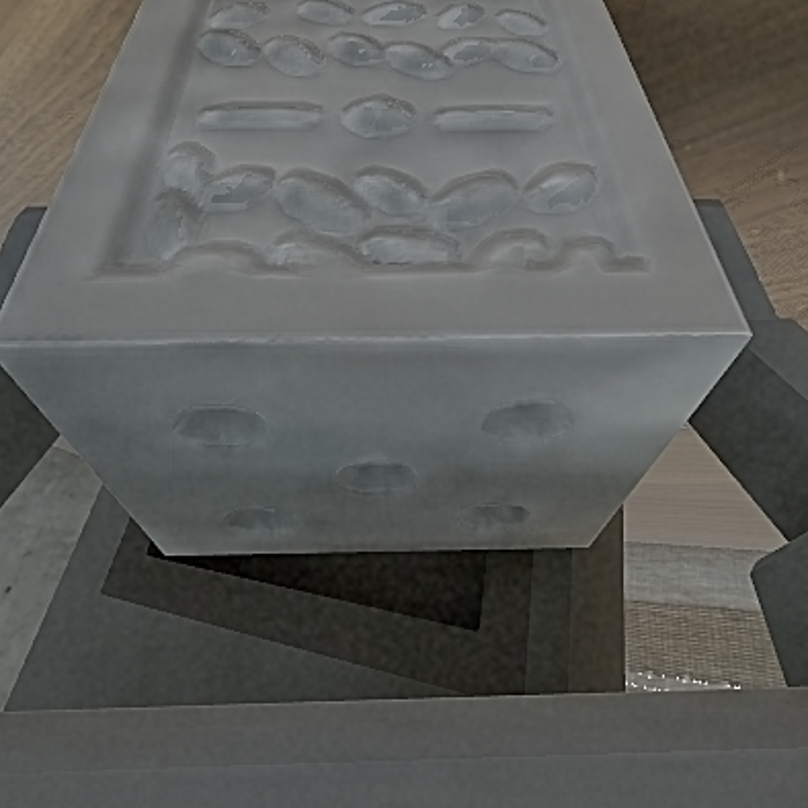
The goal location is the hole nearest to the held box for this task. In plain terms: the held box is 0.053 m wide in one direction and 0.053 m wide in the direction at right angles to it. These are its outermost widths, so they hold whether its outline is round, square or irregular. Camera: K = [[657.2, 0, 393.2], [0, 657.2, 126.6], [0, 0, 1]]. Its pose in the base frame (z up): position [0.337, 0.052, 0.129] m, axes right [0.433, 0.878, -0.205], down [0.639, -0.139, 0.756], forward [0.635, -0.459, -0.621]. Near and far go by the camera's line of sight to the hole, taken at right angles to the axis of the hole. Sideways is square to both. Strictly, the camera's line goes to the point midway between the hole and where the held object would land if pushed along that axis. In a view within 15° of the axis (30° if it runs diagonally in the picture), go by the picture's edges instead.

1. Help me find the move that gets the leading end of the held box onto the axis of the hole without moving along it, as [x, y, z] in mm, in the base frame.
[-0.8, -14.0, 1.0]

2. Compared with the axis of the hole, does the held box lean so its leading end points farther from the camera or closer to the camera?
farther

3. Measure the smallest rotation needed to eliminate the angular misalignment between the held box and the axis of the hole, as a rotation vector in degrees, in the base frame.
[0, 7, 22]

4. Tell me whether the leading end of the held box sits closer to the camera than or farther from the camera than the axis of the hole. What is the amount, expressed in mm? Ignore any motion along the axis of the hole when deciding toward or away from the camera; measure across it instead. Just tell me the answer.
closer, 11.3 mm

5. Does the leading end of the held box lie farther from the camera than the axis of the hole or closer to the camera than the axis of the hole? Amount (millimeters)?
closer, 11.3 mm

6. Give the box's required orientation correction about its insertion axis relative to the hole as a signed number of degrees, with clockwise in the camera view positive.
14°

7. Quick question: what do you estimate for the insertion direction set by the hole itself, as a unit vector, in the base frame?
[1.00, -0.05, 0.00]

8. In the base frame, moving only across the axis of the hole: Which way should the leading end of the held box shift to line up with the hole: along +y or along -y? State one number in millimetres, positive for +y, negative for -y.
-14.0

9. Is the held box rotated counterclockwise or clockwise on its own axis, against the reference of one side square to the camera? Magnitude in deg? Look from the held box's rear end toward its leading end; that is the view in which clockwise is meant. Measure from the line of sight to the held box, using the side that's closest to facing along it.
clockwise, 1°

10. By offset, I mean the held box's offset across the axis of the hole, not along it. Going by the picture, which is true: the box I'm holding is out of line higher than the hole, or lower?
higher

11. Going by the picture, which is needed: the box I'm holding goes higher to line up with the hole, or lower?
lower

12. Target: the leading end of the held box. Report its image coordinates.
[377, 351]

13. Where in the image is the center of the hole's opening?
[340, 390]

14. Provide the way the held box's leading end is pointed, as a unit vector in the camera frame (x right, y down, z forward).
[-0.01, 0.72, 0.69]

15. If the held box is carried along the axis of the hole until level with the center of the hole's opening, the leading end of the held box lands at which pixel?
[414, 390]

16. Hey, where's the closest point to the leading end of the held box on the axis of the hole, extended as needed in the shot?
[299, 354]

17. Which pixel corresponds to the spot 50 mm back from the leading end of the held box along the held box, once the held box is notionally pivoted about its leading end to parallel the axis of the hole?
[183, 147]
